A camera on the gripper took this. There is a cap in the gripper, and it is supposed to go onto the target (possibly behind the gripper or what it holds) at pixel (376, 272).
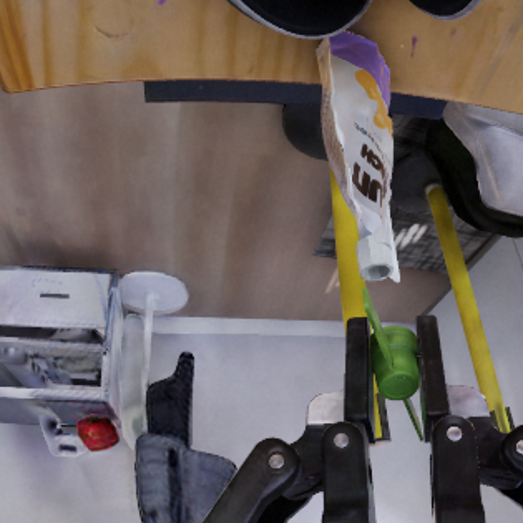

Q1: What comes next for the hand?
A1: Tilt the cap's tail end 25 deg away from the camera, pivoting on its leading end. Shift the cap 4.7 mm towards the camera. Then guide it straight on.
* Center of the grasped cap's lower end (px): (392, 345)
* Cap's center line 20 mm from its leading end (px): (399, 388)
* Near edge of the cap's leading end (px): (388, 324)
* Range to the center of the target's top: 16.3 cm
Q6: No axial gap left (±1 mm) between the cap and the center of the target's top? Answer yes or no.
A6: No
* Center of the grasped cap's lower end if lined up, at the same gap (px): (389, 340)
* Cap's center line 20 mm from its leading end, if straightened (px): (403, 400)
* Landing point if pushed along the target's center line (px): (379, 278)
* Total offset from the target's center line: 4.7 mm
